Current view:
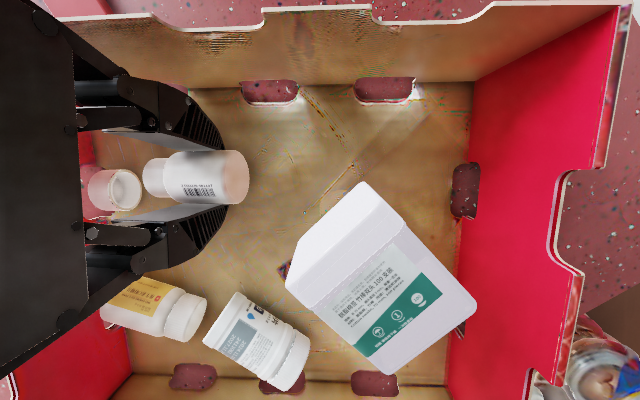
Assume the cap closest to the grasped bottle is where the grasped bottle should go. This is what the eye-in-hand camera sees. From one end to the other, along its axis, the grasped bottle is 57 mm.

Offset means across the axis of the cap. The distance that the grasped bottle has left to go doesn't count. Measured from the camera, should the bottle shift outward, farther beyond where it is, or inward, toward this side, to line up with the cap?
Outward
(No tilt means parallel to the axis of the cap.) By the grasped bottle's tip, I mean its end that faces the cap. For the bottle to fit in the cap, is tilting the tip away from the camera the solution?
No
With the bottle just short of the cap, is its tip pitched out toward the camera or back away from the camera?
Back away from the camera
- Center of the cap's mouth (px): [126, 190]
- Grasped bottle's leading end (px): [159, 177]
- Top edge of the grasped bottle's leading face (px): [158, 158]
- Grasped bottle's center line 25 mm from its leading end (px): [192, 177]
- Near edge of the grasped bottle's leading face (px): [142, 177]
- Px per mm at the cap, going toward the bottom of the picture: 1.4
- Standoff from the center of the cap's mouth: 34.4 mm
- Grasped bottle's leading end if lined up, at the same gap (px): [171, 189]
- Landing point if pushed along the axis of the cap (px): [111, 178]
